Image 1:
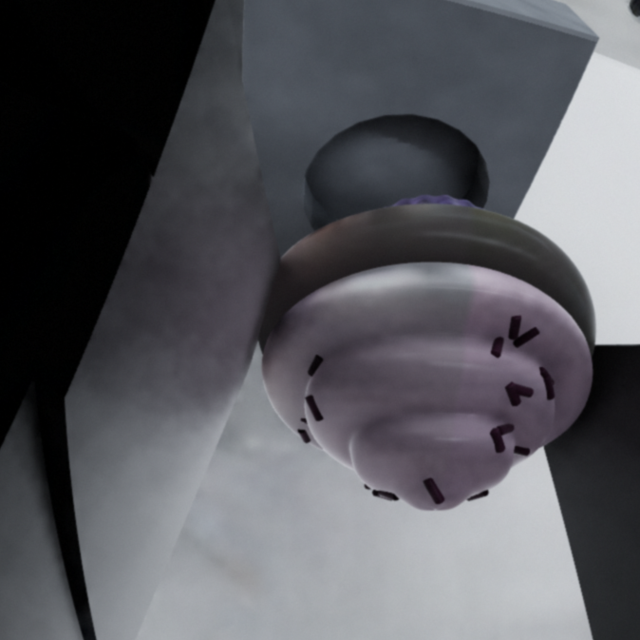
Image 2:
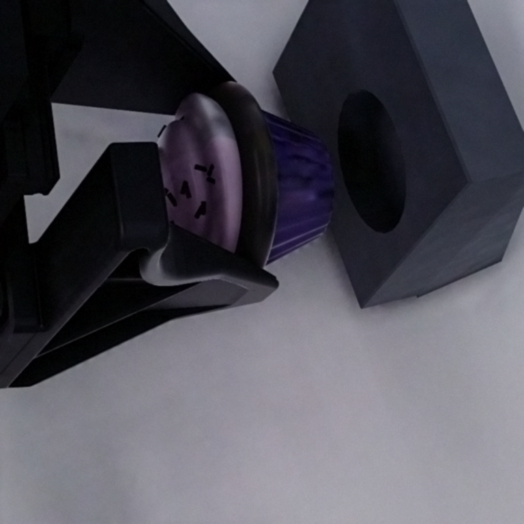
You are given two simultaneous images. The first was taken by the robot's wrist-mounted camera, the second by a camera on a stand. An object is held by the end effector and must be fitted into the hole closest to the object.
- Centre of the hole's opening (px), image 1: (396,196)
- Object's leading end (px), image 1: (430,255)
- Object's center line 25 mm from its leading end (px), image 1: (433,352)
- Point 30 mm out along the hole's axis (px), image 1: (411,299)
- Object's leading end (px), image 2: (314,185)
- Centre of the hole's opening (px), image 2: (370,161)
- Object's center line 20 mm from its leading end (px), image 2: (246,188)
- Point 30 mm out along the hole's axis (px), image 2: (273,181)
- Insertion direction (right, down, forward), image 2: [0.91, -0.21, 0.35]
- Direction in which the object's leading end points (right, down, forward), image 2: [0.93, -0.05, 0.36]
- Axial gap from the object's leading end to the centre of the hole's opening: 19.6 mm
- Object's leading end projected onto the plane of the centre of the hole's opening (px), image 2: (378,172)
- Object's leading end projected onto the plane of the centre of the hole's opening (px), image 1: (418,192)
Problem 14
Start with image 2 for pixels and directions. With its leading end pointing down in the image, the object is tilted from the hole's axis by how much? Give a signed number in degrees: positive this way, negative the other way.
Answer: 9
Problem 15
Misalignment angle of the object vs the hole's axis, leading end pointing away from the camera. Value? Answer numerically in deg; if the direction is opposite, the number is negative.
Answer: 1
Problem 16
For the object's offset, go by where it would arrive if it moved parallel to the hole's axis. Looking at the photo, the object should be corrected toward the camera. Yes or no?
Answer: No
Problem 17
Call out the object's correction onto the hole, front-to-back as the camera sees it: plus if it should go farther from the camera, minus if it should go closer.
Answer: +3.4 mm
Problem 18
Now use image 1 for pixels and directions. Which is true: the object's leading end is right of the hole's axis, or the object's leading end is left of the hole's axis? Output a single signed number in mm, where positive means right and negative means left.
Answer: 4.8
